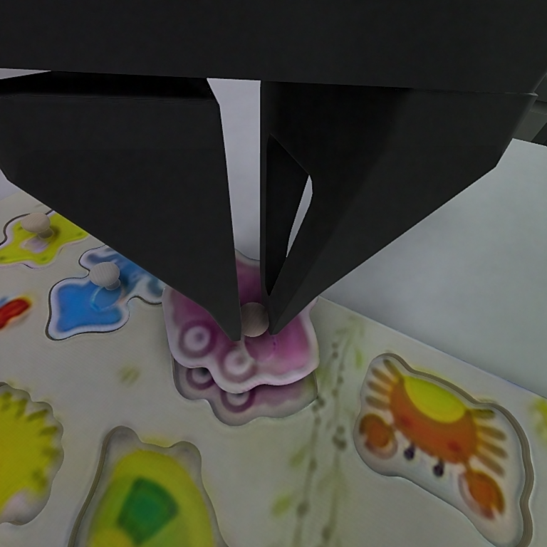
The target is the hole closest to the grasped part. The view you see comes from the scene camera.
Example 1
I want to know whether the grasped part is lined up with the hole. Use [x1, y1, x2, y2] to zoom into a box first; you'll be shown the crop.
[100, 200, 370, 470]
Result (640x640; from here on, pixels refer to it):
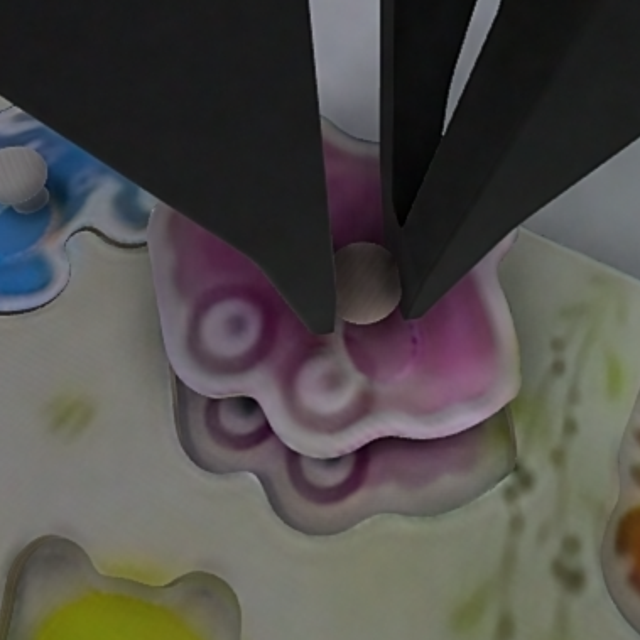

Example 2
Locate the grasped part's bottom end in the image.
x=343, y=281

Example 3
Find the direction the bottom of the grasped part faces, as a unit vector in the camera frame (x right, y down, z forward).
[-0.12, 0.41, 0.90]

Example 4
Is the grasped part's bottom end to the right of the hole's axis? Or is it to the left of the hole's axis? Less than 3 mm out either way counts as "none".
none

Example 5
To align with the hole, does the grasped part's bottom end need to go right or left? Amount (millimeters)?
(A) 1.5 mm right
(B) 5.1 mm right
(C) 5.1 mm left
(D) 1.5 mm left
D

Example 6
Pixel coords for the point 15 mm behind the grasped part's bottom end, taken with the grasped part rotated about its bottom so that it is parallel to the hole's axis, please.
x=339, y=233

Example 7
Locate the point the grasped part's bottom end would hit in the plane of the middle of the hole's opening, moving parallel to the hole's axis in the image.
x=346, y=315

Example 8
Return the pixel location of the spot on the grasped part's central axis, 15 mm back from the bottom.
x=345, y=255

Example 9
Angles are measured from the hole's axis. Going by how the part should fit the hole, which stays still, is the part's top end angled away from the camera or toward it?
The top end is angled 14 degrees toward the camera.

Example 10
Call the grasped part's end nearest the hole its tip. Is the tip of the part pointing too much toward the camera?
No

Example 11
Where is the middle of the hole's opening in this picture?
x=342, y=358

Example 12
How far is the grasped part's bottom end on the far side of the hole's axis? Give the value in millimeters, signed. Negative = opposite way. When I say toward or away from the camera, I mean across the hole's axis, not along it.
+8.0

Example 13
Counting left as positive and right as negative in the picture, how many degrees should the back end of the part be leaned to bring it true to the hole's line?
2°

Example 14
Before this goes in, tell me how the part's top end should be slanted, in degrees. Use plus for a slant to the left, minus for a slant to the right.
+2°
